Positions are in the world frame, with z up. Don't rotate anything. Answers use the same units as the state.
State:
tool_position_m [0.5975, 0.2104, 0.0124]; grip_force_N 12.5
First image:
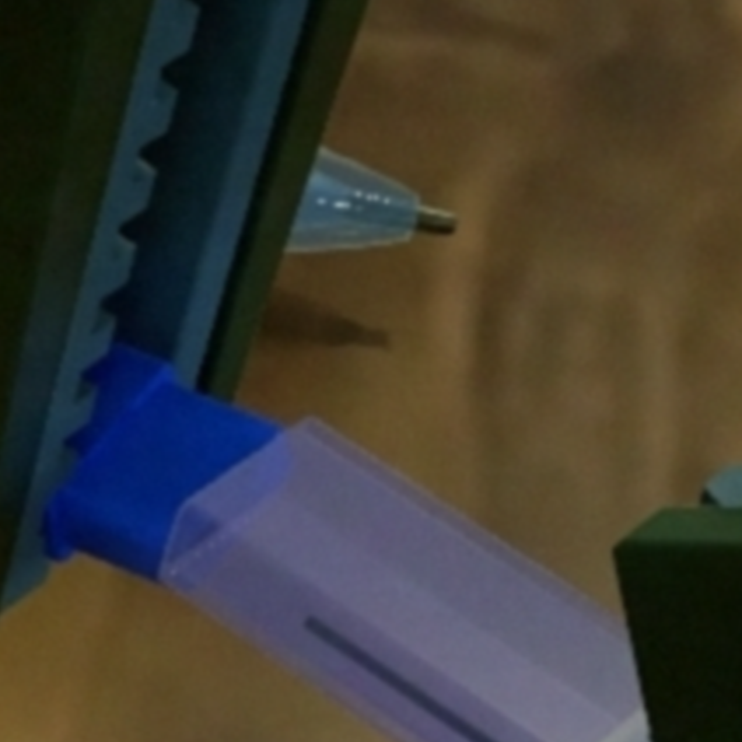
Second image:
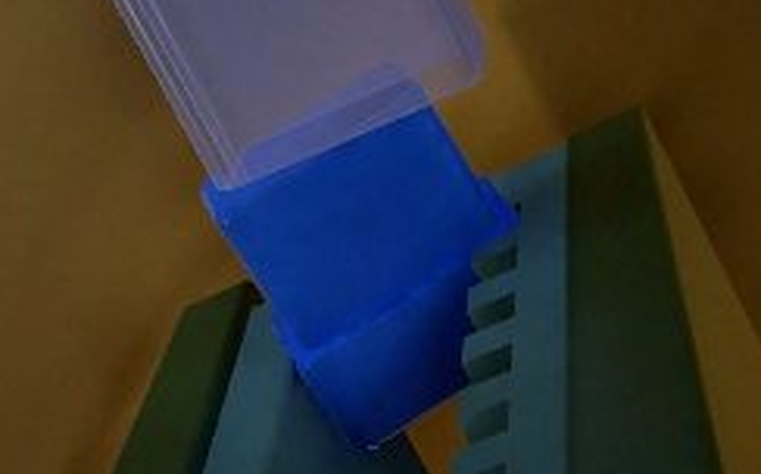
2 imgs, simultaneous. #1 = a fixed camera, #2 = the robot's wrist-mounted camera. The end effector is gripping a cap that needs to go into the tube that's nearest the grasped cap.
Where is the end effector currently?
[0.5975, 0.2104, 0.0124]
